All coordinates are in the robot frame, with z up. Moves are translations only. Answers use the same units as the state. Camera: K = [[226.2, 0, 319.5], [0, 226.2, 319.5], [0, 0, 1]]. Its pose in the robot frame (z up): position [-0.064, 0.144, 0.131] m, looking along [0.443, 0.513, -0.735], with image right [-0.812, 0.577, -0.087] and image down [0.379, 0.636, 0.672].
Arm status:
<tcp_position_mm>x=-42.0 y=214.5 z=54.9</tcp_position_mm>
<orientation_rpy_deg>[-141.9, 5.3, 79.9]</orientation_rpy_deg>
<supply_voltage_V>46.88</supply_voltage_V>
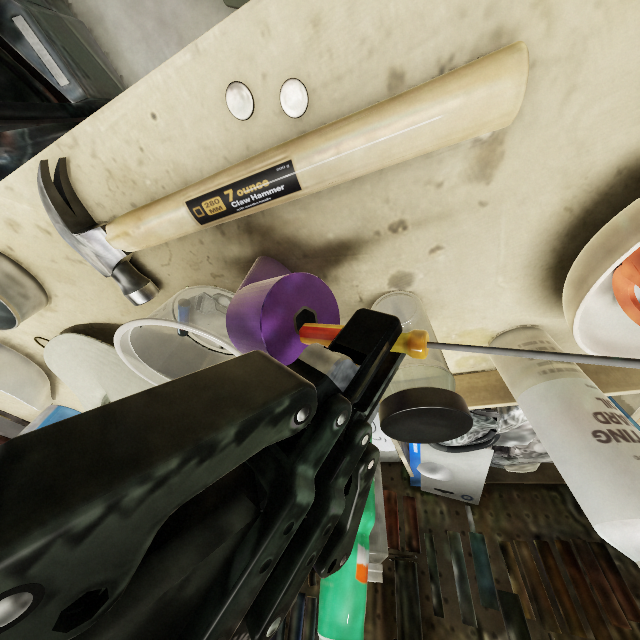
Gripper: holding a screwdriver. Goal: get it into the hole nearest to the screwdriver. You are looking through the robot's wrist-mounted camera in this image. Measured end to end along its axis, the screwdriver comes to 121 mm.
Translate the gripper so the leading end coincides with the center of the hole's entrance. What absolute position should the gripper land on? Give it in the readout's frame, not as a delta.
x=-43.6 y=212.2 z=48.5
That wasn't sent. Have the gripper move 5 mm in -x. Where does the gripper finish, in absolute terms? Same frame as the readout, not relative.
x=-47.0 y=214.5 z=54.9
